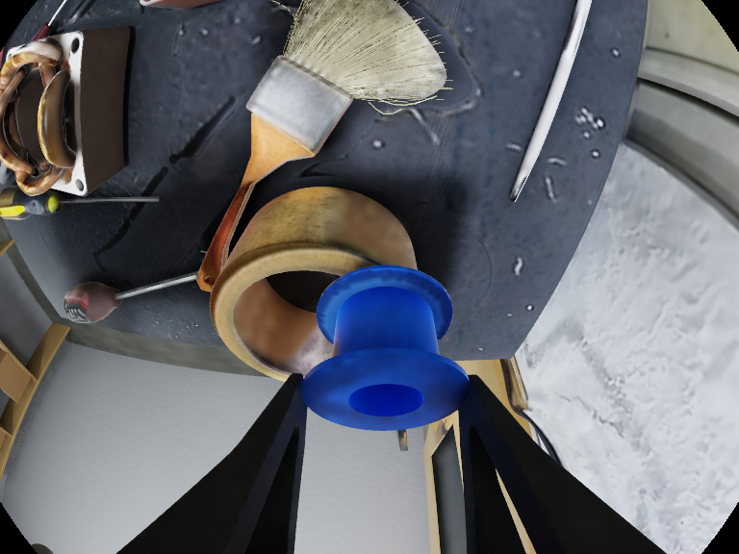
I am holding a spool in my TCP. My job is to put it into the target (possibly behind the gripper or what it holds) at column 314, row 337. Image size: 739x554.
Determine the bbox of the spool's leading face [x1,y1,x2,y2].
[316, 264, 452, 356]
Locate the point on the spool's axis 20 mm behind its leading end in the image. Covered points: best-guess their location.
x=386, y=363
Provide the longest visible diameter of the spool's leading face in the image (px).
135
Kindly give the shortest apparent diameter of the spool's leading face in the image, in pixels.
92
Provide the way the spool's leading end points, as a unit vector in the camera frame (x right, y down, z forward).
[0.01, -0.64, 0.77]
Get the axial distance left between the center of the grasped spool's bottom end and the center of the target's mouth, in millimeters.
12.0
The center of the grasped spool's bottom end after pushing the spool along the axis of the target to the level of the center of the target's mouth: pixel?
x=383, y=295
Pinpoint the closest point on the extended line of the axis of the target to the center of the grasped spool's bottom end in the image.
x=311, y=358
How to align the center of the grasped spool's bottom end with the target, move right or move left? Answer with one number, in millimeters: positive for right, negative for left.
-28.3
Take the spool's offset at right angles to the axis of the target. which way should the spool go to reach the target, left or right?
left
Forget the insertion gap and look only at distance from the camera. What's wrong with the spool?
Too close to the camera.
